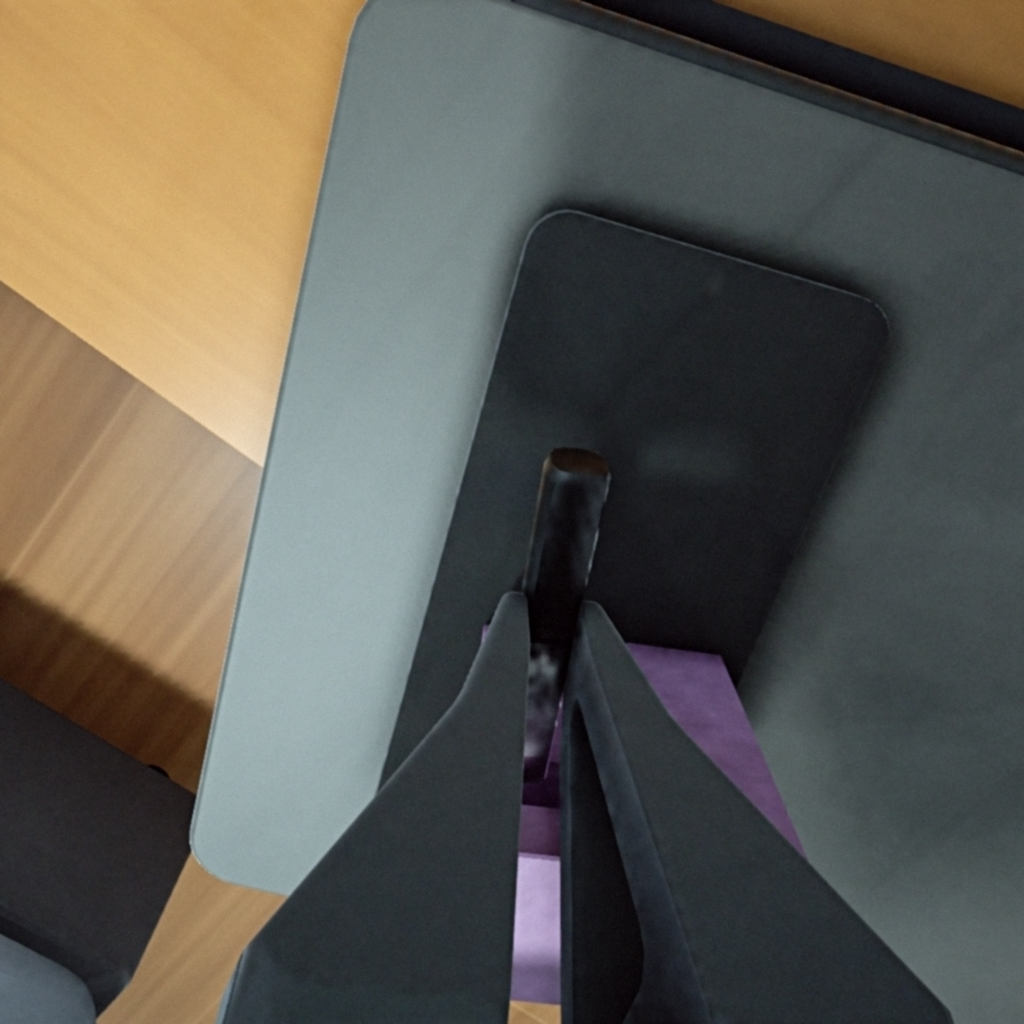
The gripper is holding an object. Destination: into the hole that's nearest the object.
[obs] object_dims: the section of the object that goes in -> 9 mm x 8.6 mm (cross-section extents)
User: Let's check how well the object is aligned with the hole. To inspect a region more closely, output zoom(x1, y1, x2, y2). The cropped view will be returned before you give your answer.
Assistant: zoom(400, 570, 680, 850)
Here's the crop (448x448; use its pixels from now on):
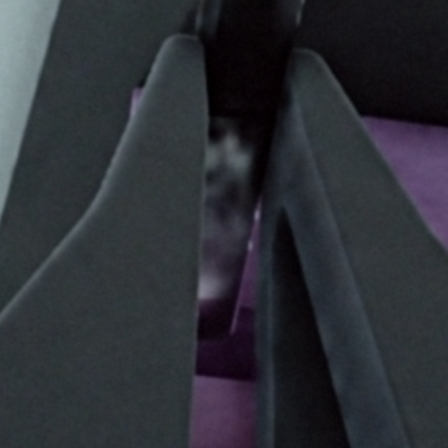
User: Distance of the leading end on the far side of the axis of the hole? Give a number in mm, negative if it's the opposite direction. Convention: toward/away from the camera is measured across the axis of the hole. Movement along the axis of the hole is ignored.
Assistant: 1.5
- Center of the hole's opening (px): (220, 339)
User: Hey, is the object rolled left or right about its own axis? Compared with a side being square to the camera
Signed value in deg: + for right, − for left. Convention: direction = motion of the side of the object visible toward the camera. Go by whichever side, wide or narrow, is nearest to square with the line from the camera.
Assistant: 14
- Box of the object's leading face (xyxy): [151, 283, 231, 347]
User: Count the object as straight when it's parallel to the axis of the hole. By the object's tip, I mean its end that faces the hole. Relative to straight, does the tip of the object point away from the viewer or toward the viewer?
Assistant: away
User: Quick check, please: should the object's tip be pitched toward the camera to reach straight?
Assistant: Yes
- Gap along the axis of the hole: 1.2 mm
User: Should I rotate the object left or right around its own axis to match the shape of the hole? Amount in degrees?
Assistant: 6 deg left
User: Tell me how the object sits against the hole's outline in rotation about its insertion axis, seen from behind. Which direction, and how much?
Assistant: Counterclockwise, 6 degrees
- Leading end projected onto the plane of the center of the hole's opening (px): (189, 323)
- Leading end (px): (191, 314)
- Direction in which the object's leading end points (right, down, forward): [-0.13, 0.85, 0.51]
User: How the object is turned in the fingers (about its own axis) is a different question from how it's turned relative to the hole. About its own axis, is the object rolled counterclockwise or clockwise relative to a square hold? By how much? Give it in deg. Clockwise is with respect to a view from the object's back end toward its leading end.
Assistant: 6 deg counterclockwise
